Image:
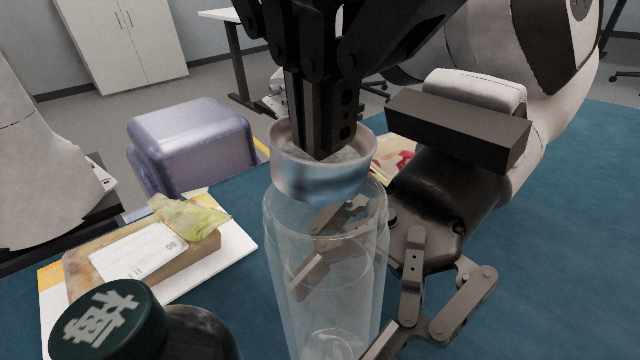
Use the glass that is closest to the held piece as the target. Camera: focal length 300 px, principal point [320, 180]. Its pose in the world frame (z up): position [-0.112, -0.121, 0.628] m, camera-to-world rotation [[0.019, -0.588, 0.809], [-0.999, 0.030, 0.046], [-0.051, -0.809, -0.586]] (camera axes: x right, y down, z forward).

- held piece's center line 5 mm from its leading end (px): [319, 165]
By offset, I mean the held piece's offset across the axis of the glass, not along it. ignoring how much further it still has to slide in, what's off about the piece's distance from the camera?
it's too far
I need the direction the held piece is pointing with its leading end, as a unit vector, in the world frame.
[0.00, 0.14, -0.99]
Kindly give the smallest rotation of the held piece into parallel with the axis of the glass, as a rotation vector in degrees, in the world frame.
[-8, 0, 0]
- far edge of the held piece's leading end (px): [317, 149]
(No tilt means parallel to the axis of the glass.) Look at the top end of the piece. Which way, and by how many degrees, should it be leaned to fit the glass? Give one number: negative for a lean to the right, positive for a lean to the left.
+8°
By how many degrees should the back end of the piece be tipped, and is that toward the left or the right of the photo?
8°, toward the left.
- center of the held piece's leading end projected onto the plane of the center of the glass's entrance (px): [319, 186]
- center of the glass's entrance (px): [324, 195]
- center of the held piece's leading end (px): [318, 173]
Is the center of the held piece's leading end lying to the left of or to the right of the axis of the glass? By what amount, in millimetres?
left, 2.3 mm
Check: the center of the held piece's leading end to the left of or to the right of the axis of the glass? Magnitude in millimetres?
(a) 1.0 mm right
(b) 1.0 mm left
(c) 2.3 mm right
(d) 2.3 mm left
d
